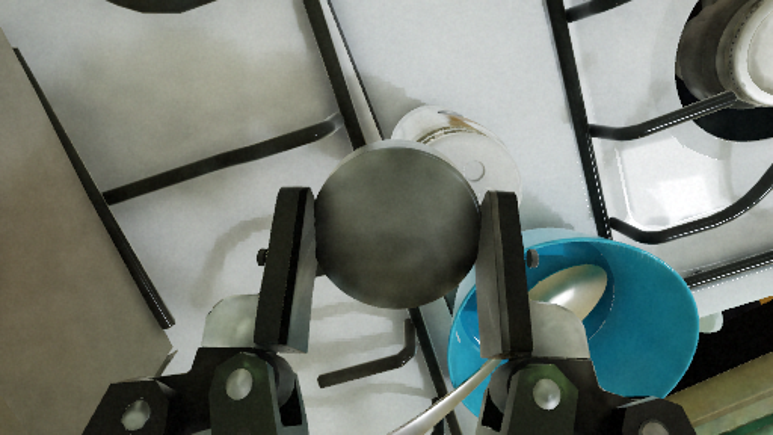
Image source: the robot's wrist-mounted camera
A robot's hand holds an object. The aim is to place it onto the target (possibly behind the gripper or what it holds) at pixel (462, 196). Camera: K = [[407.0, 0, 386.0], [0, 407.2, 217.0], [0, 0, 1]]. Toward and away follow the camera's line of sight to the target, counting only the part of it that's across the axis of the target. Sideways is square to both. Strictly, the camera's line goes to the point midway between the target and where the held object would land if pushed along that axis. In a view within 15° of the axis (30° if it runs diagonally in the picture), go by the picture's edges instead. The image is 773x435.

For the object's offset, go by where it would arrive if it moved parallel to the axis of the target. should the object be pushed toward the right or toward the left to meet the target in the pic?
toward the right
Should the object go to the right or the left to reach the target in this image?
The right
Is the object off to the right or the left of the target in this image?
The left
